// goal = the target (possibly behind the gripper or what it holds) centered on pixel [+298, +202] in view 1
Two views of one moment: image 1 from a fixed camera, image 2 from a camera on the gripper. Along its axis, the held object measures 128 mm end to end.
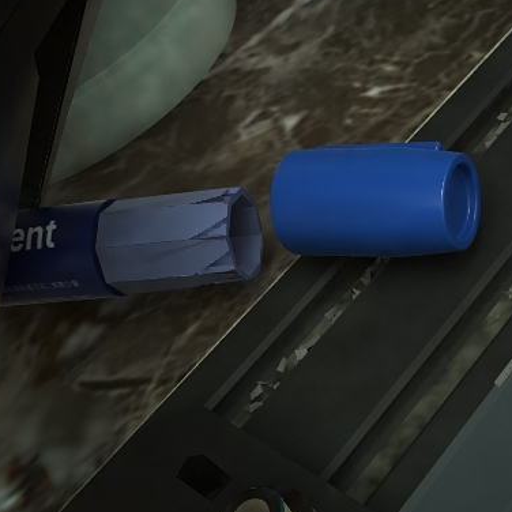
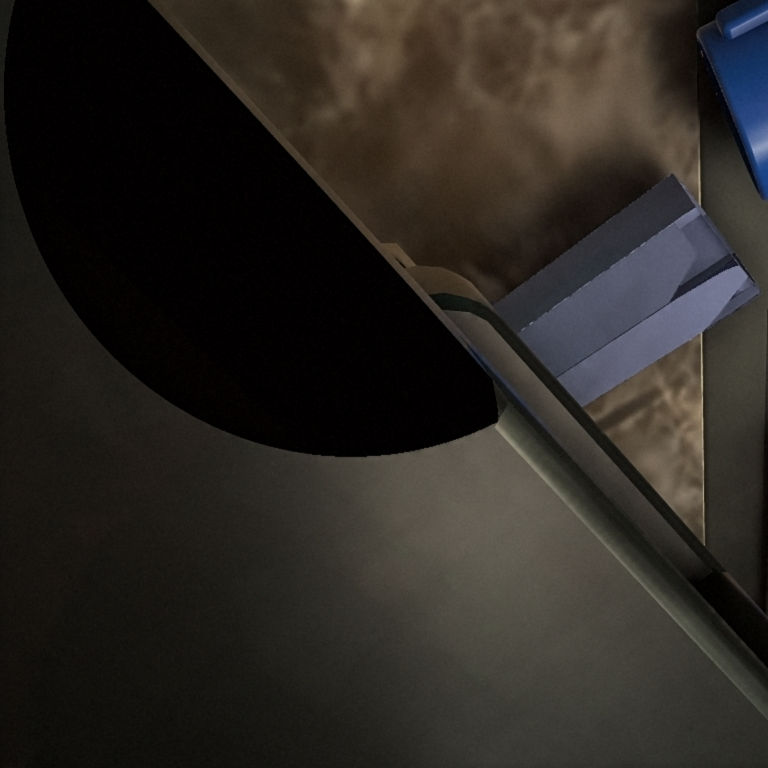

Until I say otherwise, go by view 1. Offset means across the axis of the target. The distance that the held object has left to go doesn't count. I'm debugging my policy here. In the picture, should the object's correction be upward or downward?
Upward

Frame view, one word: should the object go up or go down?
up

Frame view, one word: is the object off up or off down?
down

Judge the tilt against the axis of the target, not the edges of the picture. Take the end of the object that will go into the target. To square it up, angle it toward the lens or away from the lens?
Toward the lens

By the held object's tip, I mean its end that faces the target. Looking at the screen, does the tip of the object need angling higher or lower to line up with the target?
Lower

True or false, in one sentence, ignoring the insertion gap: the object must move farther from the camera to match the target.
True, it must move farther from the camera.

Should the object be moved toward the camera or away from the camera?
away from the camera
